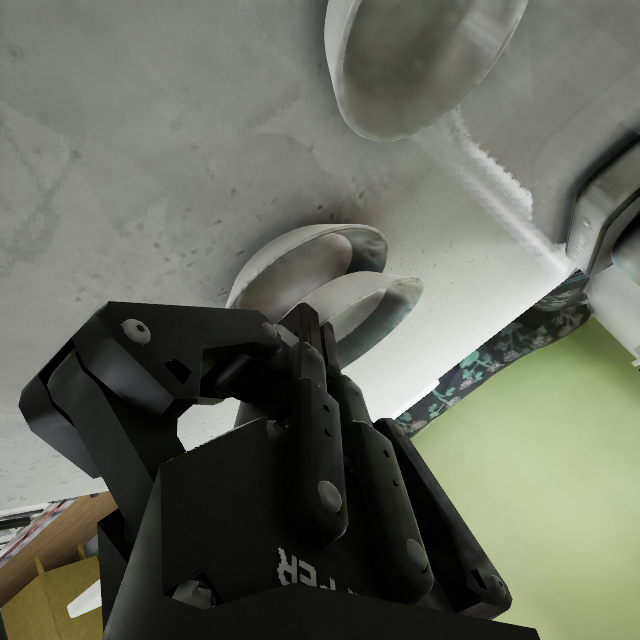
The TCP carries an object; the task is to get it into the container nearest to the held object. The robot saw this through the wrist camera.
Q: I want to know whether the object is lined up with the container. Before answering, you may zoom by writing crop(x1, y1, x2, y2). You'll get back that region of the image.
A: crop(200, 160, 460, 420)
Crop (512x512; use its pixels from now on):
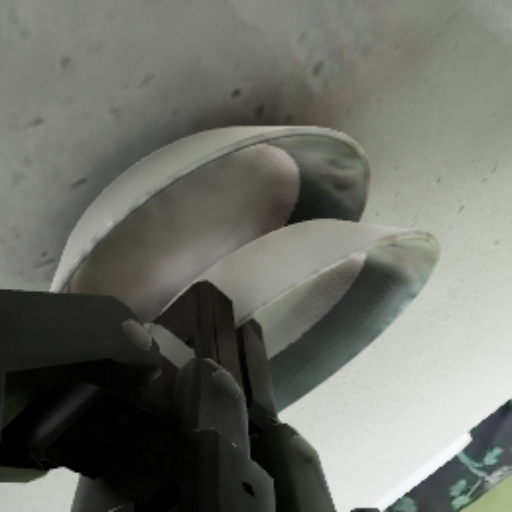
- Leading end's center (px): (235, 296)
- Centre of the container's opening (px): (214, 274)
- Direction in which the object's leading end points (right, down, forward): [-0.55, -0.78, 0.30]
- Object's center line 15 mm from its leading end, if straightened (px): (270, 345)
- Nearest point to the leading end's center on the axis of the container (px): (227, 294)
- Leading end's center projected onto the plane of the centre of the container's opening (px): (222, 277)

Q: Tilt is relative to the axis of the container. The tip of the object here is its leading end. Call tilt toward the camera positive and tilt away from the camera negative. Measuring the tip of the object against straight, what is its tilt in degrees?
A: +5.7°

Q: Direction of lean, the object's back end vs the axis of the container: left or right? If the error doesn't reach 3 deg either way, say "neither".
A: neither

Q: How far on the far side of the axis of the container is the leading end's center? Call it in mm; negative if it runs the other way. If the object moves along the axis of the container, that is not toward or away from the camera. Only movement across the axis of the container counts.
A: +4
